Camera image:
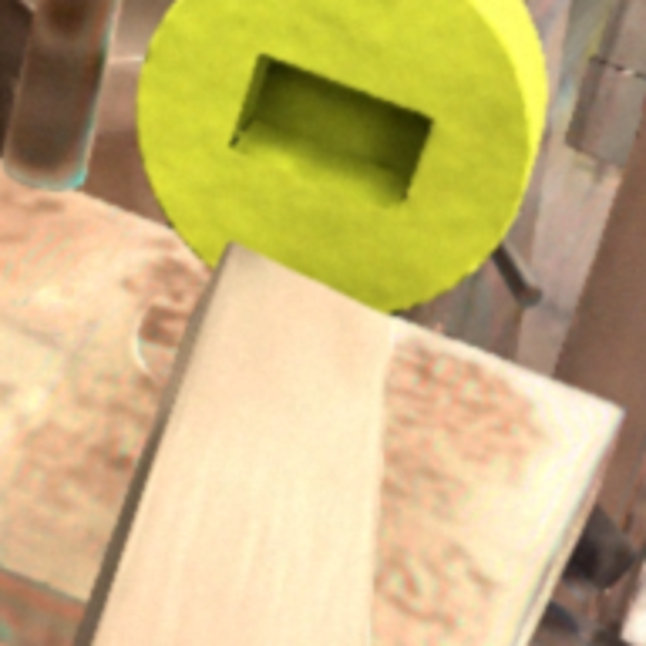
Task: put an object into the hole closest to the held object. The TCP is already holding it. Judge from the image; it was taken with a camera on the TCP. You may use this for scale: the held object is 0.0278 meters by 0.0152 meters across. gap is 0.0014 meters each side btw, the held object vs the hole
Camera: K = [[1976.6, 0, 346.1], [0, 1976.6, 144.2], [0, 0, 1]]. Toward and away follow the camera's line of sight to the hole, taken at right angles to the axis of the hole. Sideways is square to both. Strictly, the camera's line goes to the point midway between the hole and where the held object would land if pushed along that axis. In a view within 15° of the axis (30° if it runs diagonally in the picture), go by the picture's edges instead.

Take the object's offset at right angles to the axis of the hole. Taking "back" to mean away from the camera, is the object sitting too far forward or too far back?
too far back
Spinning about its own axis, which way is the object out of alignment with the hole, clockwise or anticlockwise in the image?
It's out clockwise.
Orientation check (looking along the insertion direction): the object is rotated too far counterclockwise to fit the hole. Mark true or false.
False
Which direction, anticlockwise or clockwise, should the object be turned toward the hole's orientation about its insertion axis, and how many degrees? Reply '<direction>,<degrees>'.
anticlockwise,7
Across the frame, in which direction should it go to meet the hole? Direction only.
left
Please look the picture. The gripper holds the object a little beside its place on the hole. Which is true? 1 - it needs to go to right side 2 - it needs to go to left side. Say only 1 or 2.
2
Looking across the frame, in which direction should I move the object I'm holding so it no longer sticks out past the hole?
To the left.
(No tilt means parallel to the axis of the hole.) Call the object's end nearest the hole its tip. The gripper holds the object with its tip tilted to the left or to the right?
The tip is tilted to the left.
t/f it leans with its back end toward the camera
true
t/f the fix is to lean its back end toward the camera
false
